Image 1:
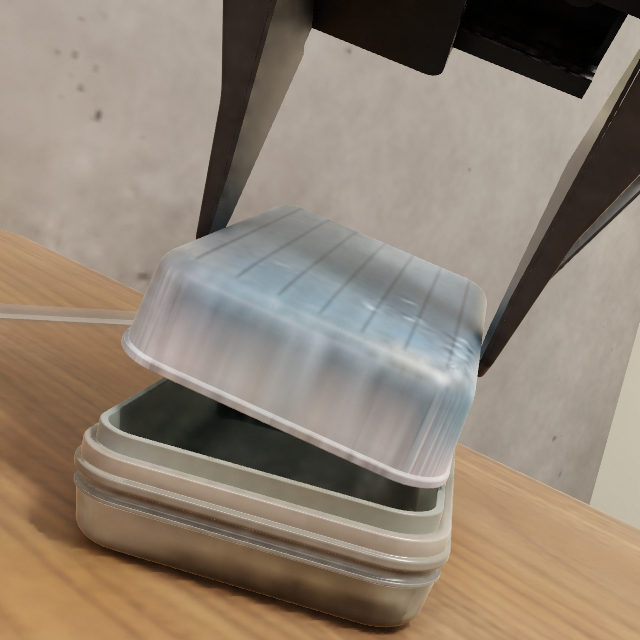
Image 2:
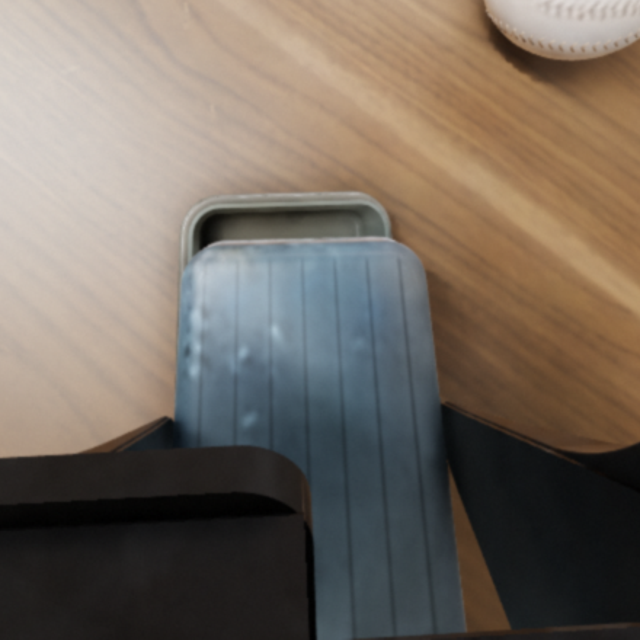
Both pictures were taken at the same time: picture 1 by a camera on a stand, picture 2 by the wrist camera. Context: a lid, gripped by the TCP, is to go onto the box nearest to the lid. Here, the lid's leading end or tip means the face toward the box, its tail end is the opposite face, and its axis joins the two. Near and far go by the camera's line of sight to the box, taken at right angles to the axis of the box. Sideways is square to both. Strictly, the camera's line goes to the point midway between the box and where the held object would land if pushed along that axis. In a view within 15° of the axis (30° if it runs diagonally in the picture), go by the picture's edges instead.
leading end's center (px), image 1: (323, 353)
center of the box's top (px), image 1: (307, 408)
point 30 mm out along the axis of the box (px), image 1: (335, 295)
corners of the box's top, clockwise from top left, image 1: (81, 423), (226, 339), (453, 399), (444, 525)
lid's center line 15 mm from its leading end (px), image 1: (344, 303)
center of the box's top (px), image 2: (296, 377)
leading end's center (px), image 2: (307, 444)
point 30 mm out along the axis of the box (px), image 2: (314, 413)
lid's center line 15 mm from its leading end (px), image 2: (309, 463)
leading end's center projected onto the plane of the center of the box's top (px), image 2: (300, 427)
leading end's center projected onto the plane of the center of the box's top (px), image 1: (313, 395)
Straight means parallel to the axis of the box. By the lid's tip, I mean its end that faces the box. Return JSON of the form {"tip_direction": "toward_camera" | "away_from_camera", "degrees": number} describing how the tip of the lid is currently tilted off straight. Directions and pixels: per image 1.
{"tip_direction": "away_from_camera", "degrees": 7}
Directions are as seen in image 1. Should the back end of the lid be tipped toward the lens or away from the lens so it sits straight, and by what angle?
Away from the lens, 7°
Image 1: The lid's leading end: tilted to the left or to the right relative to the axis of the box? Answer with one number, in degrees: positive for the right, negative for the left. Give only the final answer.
-8
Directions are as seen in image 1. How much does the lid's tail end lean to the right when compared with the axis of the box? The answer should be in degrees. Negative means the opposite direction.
+8
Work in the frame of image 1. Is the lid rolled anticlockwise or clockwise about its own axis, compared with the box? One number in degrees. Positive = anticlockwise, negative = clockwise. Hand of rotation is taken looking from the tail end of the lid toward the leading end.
-1
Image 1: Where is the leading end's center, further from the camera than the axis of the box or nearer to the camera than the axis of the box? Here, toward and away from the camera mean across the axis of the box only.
further
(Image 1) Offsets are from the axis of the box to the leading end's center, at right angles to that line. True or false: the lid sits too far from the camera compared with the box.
True
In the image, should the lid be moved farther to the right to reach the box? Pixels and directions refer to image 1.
No
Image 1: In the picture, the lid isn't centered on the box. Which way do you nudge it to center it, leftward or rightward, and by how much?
Leftward, 0.7 mm
